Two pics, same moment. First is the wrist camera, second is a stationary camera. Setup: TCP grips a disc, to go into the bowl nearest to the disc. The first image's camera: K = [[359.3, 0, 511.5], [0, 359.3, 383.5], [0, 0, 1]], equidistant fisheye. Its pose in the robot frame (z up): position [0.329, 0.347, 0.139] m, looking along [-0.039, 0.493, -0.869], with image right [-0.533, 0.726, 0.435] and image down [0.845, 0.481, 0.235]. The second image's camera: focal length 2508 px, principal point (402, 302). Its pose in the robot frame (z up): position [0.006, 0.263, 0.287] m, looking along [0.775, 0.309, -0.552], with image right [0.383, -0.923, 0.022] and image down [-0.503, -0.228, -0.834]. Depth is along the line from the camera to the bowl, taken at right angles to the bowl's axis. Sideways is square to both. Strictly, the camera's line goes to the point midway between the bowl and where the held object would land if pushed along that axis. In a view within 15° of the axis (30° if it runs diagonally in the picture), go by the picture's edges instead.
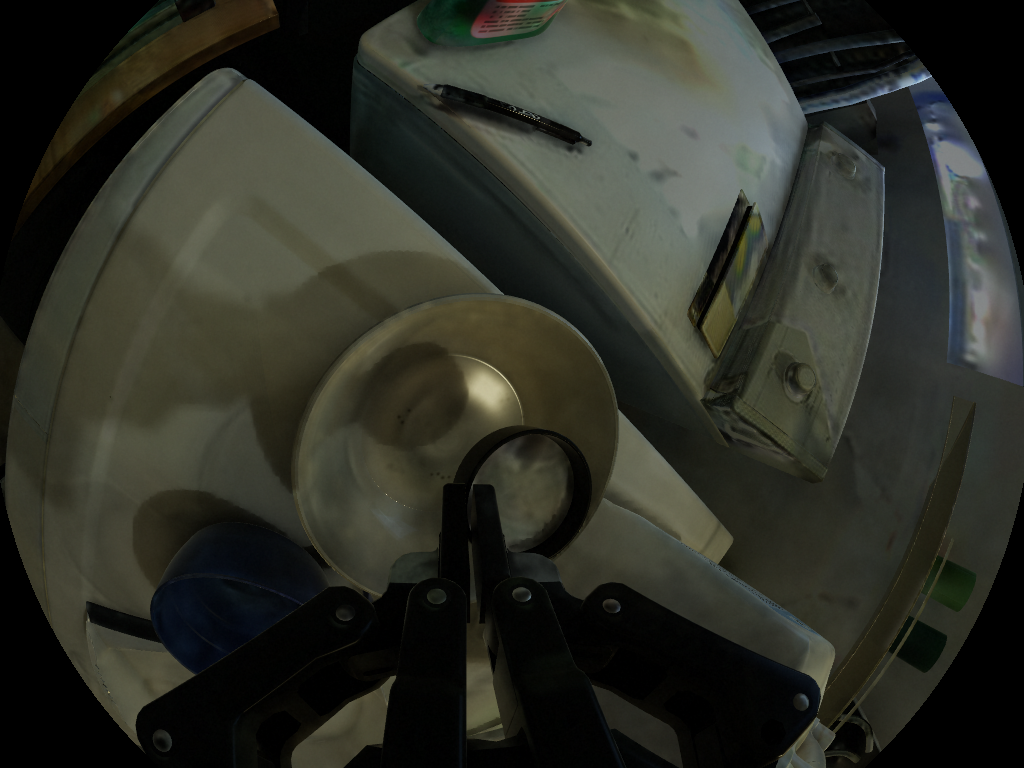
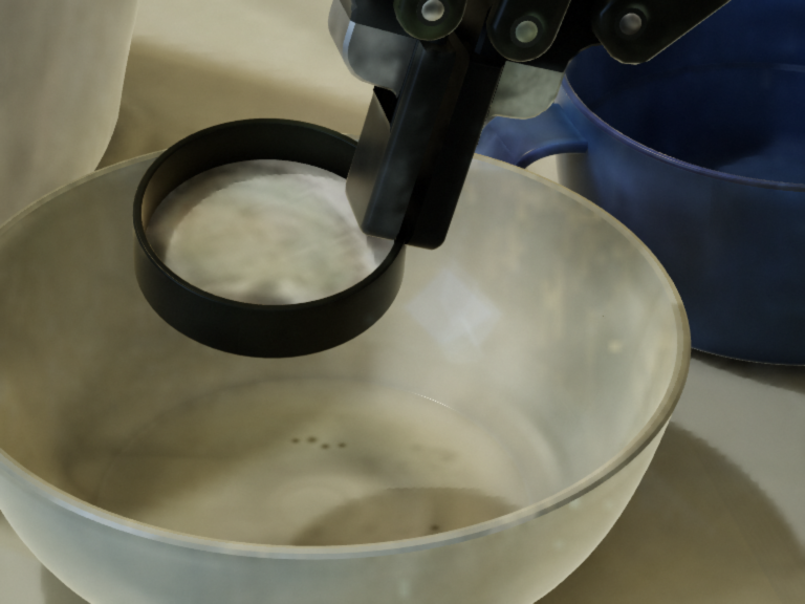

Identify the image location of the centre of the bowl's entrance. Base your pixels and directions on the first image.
(480, 481)
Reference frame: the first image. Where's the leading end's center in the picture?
(516, 492)
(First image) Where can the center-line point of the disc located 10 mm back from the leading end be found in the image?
(529, 499)
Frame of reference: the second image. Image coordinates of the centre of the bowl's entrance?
(314, 316)
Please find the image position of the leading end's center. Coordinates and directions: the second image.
(269, 260)
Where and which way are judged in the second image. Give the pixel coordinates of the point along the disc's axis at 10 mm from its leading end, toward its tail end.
(270, 222)
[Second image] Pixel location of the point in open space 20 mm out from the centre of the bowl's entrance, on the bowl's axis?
(314, 226)
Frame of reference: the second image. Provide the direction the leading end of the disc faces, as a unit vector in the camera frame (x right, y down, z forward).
[-0.06, 0.69, 0.72]
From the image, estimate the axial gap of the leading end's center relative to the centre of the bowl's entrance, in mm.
14.0 mm
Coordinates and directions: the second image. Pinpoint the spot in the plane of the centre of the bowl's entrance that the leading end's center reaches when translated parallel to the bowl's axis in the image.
(270, 324)
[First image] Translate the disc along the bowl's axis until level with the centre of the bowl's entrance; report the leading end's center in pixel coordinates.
(500, 475)
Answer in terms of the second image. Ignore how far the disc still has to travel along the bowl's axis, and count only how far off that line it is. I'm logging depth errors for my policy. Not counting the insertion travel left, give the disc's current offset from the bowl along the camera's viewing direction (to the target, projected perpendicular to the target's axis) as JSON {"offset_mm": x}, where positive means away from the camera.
{"offset_mm": -2.5}
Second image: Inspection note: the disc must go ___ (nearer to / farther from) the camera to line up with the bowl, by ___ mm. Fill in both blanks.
Farther from, 2.5 mm
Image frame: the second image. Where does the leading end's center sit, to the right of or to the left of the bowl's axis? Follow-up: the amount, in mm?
Left, 8.3 mm
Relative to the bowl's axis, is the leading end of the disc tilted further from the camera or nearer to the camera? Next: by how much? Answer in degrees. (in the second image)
Further, 13°
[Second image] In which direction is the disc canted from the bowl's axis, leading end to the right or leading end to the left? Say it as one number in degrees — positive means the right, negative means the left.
-2
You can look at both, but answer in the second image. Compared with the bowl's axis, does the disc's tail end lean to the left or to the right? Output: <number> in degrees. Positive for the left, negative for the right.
-2
